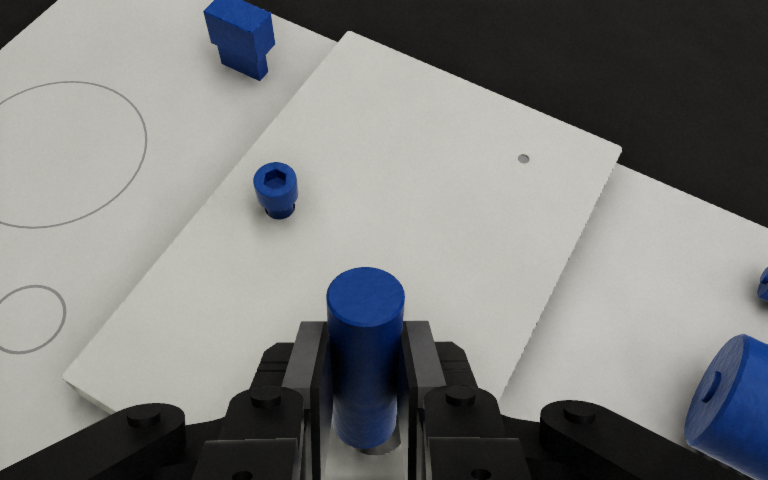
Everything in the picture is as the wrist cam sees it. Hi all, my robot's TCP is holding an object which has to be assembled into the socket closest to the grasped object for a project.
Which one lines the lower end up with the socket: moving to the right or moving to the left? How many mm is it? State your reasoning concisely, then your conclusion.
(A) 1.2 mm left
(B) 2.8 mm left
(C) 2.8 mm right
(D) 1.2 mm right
Lower end at [364, 420], socket at [375, 421]
Gap along the axis ≈ 6.0 mm
Pushed straight in, it lands at [364, 427]
Its miss has a component of 11.0 px to the left
Scale that way ≈ 3.89 px/mm
Offset = 11.0 / 3.89 = 2.8 mm
=> C

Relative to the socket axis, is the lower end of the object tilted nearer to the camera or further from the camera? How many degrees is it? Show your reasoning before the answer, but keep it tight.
Lower end at [364, 420]
30 mm back along its center line: [365, 348]
If it were straight, that would be at [364, 380]
The difference has a component of 33.2 px further from the camera
At about 4.39 px/mm, that's 33.2 / 4.39 = 7.6 mm
Its top leans asin(7.6 / 30) = 15° that way, so its lower end points nearer to the camera
=> nearer, 15°

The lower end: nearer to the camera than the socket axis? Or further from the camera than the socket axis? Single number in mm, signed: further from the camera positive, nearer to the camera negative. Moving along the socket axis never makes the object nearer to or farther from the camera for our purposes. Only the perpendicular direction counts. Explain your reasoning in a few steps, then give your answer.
Lower end at [364, 420], socket at [375, 421]
Gap along the axis ≈ 6.0 mm
Pushed straight in, it lands at [364, 427]
Its miss has a component of 6.0 px nearer to the camera
Scale that way ≈ 3.86 px/mm
Offset = 6.0 / 3.86 = 1.6 mm
=> -1.6
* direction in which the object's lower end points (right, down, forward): [-0.03, 0.71, 0.71]
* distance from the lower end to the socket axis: 3.2 mm
